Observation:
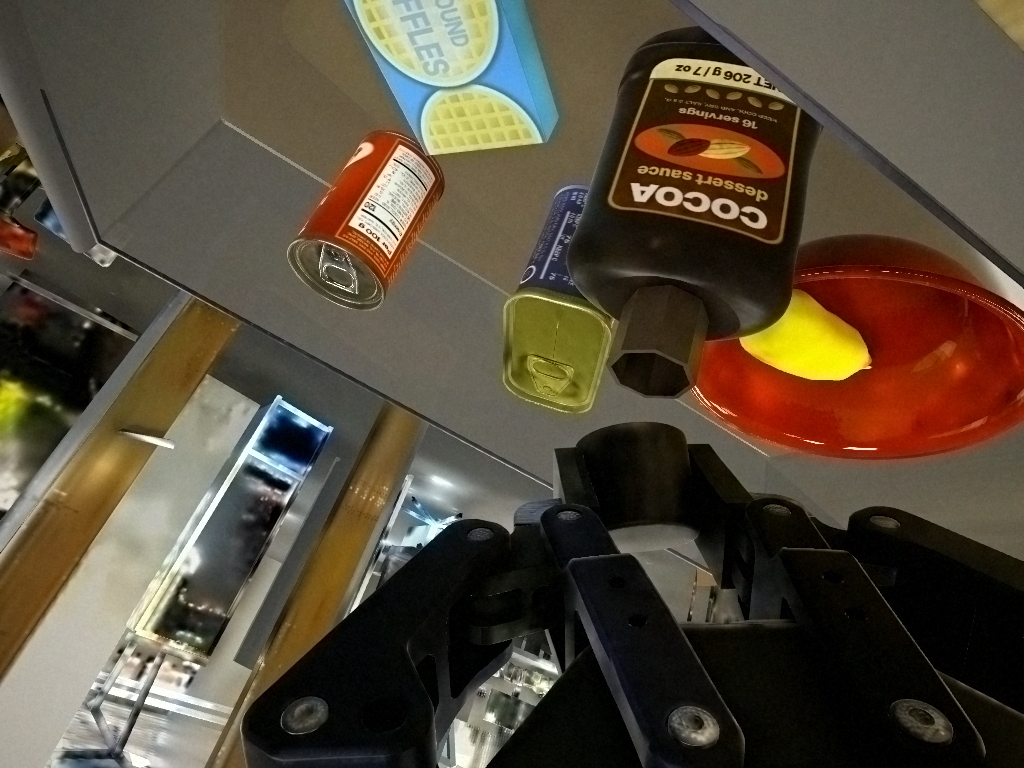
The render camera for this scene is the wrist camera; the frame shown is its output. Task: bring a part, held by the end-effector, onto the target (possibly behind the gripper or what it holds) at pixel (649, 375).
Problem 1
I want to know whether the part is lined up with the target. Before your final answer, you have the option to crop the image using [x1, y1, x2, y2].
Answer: [510, 270, 810, 570]
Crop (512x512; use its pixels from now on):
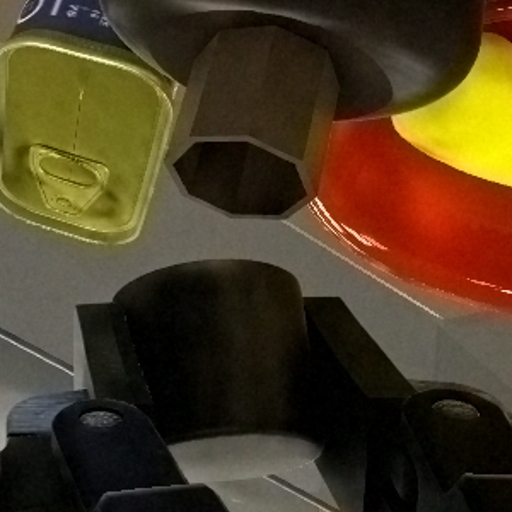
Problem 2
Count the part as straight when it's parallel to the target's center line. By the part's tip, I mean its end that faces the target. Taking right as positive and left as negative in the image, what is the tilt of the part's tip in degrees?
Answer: -20°
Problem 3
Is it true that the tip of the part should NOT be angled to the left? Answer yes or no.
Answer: yes
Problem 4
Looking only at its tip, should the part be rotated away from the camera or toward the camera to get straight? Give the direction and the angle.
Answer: Away from the camera, 3°
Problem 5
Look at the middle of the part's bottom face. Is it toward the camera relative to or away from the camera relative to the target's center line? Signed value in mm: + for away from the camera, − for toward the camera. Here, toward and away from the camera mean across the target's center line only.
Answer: 6
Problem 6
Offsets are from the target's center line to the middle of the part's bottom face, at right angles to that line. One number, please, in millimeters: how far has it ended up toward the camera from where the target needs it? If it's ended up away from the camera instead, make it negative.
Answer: -6 mm
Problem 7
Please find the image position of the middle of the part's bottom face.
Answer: (204, 297)
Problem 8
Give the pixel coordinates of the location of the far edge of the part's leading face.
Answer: (194, 331)
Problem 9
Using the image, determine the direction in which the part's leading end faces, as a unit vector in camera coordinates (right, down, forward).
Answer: [-0.02, -0.88, 0.48]
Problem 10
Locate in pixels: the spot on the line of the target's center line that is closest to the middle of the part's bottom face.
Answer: (212, 283)
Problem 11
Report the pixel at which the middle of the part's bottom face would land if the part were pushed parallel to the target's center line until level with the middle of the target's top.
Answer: (229, 196)
